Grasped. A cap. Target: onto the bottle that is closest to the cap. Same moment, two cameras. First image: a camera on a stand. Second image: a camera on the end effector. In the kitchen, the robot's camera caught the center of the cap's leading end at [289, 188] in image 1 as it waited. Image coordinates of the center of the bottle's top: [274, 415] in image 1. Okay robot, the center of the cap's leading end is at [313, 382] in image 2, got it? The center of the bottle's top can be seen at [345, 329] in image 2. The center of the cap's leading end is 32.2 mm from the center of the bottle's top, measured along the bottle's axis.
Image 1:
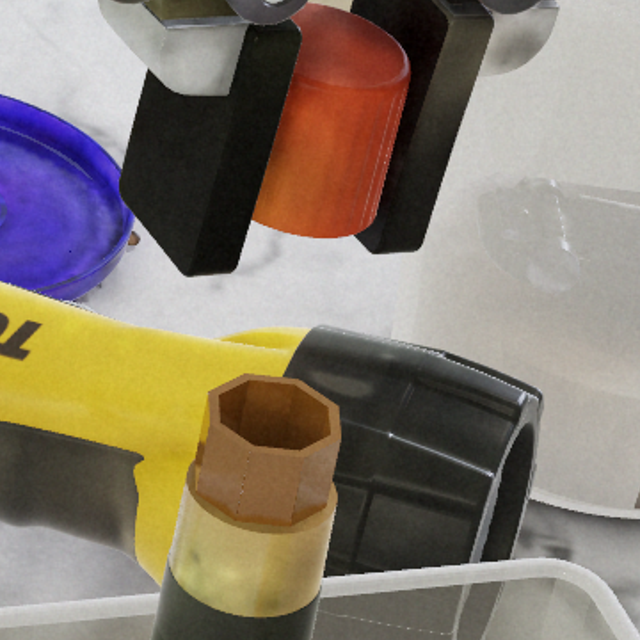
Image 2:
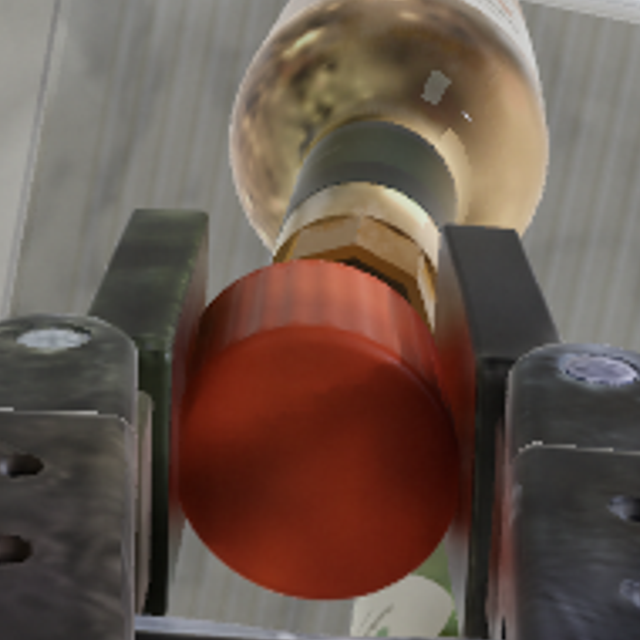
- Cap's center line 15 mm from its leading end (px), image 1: [320, 91]
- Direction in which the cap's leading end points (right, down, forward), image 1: [-0.28, 0.83, 0.49]
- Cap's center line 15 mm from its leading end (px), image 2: [315, 456]
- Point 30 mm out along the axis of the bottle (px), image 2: [321, 439]
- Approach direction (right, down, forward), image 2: [0.17, -0.11, 0.98]
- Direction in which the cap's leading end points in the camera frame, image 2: [0.07, -0.14, 0.99]
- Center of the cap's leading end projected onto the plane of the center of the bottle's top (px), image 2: [341, 274]
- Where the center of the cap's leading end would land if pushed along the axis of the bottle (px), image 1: [248, 389]
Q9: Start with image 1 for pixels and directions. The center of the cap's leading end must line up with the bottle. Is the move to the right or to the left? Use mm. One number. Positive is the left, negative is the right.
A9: -4
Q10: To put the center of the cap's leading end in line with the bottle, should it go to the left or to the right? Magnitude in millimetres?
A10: Right, 4 mm
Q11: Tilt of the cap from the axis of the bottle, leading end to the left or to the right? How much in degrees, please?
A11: Left, 5.9 degrees
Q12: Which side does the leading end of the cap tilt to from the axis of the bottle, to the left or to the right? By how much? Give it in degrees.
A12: Left, 5.9 degrees
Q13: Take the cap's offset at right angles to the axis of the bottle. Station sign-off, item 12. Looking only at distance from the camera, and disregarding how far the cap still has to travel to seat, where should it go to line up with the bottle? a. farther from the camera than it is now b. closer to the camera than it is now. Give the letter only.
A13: b
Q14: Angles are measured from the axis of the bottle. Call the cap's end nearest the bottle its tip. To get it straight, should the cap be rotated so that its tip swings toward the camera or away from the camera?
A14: Away from the camera
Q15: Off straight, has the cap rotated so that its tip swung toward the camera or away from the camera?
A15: Toward the camera
